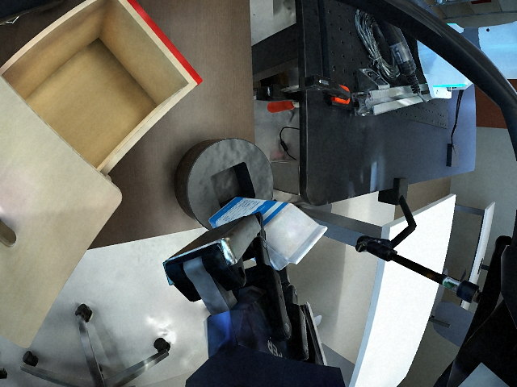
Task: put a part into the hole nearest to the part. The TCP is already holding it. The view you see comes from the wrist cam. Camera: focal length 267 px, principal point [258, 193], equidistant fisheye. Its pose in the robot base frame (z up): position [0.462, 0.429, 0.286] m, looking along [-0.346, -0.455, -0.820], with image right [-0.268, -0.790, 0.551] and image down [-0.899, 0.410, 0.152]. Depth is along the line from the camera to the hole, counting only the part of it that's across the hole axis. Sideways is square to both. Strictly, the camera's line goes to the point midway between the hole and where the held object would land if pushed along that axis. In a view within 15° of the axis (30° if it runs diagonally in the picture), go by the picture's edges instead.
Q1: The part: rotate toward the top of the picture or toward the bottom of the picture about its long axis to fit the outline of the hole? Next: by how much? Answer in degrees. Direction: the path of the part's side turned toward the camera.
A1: Up, 10°

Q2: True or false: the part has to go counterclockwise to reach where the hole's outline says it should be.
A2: False.

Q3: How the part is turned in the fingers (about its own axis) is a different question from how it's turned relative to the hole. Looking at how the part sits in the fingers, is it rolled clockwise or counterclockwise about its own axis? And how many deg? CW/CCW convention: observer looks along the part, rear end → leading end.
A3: Clockwise, 2°

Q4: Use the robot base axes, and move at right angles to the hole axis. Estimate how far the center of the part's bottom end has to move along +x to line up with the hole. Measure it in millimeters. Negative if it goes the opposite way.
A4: 27

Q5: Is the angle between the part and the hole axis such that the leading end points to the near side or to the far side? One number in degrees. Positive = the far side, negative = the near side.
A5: -1

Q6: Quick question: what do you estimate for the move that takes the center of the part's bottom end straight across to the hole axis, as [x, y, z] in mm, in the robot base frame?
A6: [26.7, -21.4, 0.0]

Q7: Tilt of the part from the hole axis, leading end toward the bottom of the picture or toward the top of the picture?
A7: Down

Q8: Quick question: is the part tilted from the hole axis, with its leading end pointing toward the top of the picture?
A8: No

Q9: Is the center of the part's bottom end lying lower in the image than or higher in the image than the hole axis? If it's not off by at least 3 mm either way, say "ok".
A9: Lower

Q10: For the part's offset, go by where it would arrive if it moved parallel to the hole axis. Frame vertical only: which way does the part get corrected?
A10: Toward the top

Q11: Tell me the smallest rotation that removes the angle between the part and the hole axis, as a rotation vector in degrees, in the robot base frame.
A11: [-5, -4, 0]

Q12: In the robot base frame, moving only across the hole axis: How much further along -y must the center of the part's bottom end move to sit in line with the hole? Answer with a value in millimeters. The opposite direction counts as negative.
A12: 21
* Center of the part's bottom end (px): [231, 222]
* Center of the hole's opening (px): [234, 187]
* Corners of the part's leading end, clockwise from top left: [207, 219], [236, 195], [253, 225], [226, 249]
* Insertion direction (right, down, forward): [-0.55, -0.15, 0.82]
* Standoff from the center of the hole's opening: 15 mm
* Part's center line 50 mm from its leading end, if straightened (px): [259, 237]
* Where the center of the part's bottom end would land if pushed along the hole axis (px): [224, 219]
